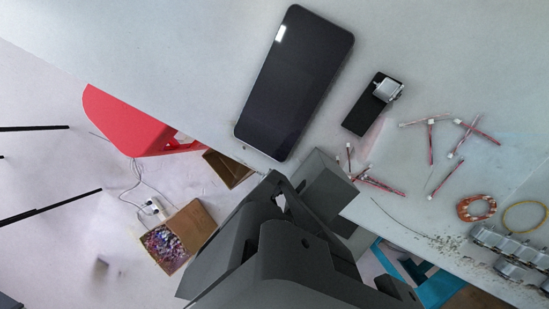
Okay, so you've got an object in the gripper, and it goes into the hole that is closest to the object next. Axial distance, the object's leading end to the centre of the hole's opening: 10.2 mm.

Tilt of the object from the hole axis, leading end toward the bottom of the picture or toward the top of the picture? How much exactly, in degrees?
0°

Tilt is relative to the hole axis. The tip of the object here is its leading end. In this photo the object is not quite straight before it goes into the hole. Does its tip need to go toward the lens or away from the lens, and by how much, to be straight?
Toward the lens, 7°

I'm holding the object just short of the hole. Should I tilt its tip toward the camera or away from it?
Toward the camera.

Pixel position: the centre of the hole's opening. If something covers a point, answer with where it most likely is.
(298, 189)

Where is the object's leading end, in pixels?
(283, 191)

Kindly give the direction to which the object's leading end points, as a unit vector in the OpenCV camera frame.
[0.79, 0.60, 0.12]

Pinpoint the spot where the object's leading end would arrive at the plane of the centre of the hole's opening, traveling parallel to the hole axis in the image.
(292, 197)

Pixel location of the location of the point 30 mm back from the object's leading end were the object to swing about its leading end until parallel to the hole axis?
(257, 171)

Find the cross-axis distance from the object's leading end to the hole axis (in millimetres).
9.3 mm
